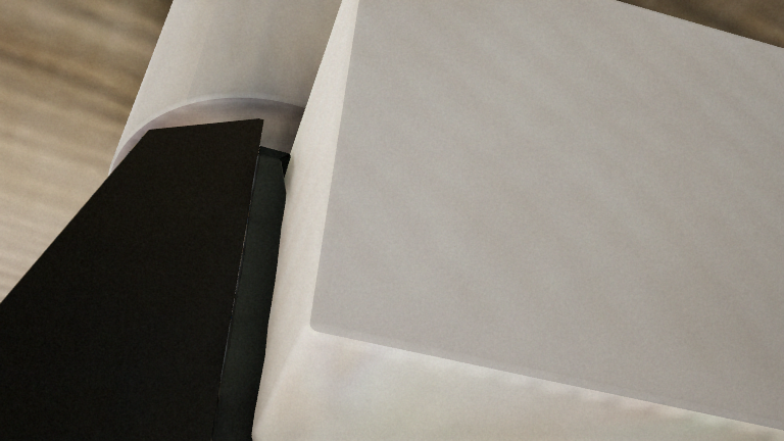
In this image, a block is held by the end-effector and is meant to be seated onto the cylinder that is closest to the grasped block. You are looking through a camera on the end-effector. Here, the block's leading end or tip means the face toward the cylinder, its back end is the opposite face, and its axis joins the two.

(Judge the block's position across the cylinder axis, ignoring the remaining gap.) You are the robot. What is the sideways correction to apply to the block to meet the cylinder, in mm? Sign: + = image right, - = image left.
-16 mm

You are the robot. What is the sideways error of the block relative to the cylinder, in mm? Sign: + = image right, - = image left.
+16 mm

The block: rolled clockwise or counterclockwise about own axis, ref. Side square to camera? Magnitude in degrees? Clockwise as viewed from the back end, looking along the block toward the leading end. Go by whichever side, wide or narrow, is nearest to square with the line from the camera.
Clockwise, 17.0 deg

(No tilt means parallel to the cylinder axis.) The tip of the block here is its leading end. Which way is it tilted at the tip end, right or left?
right

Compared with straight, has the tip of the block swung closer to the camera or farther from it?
closer

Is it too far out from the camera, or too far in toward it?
Too far in toward the camera, 4 mm.
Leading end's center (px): (434, 247)
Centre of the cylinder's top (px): (259, 220)
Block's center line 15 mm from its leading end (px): (424, 400)
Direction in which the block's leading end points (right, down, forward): [0.08, -0.79, 0.60]
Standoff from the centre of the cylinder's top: 5 mm
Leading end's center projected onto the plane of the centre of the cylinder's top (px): (434, 206)
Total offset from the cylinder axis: 17 mm
